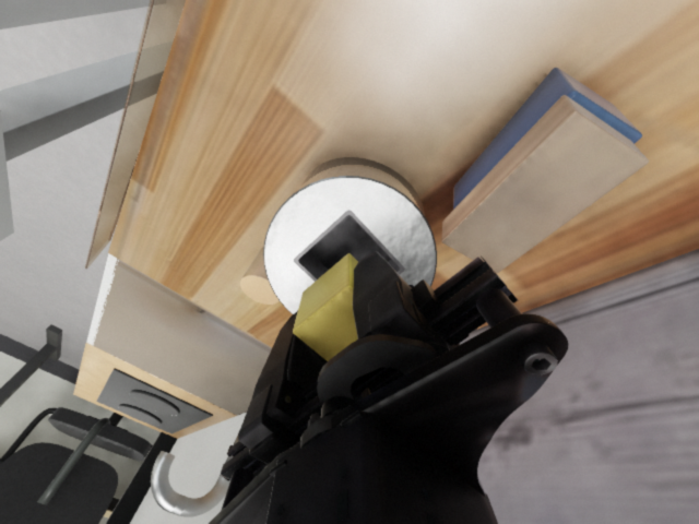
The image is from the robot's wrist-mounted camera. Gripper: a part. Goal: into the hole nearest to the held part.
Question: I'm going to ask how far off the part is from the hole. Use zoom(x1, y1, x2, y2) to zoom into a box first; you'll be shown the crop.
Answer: zoom(230, 150, 490, 410)
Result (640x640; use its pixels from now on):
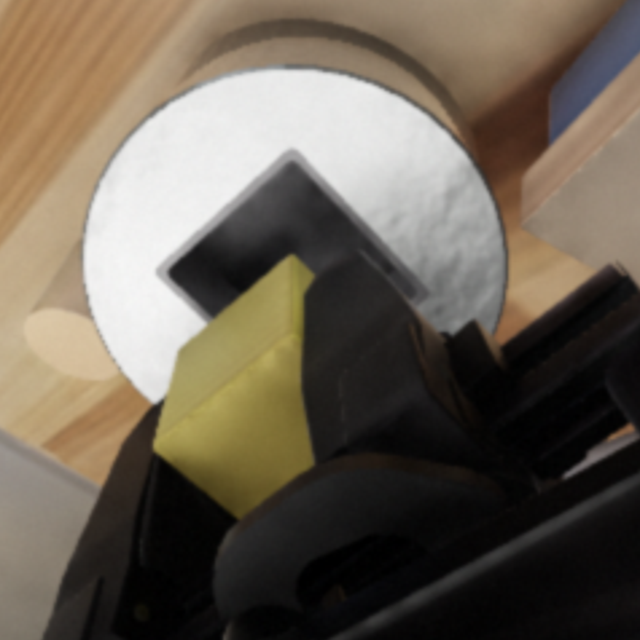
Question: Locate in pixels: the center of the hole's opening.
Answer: (291, 282)
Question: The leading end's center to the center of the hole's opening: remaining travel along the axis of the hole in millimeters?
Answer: 2.5 mm
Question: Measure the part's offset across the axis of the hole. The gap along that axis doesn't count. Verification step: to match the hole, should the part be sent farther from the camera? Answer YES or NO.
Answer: NO
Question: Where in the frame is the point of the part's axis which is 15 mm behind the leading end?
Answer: (291, 404)
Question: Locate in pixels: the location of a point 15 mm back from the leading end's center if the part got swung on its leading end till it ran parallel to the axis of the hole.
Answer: (285, 402)
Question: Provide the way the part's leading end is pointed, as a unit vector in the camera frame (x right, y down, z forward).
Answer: [0.00, -0.41, 0.91]
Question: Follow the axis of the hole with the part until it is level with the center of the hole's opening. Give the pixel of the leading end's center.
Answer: (291, 349)
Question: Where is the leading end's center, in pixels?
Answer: (291, 355)
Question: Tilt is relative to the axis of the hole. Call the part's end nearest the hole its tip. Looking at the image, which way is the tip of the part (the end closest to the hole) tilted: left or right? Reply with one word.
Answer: left
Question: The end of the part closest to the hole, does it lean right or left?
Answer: It leans left.
